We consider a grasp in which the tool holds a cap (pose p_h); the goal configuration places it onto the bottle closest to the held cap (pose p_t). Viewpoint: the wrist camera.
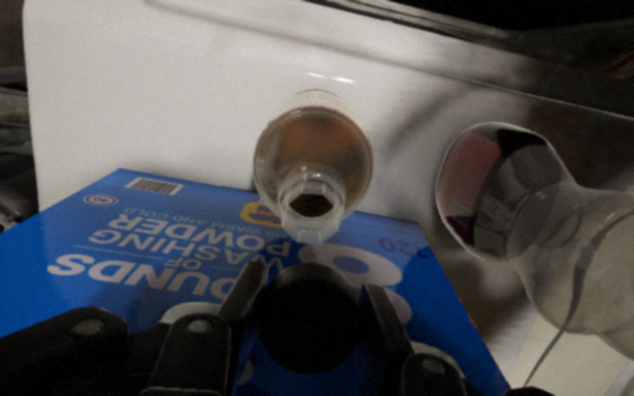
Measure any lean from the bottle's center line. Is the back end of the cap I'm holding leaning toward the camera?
Yes.

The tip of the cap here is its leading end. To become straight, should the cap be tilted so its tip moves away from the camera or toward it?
It should be tilted so its tip moves toward the camera.

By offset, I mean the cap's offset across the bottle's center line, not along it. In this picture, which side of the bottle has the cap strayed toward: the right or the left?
It has strayed toward the right.

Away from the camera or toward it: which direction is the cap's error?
Away from the camera.

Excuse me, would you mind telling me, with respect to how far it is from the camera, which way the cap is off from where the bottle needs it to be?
Too far from the camera
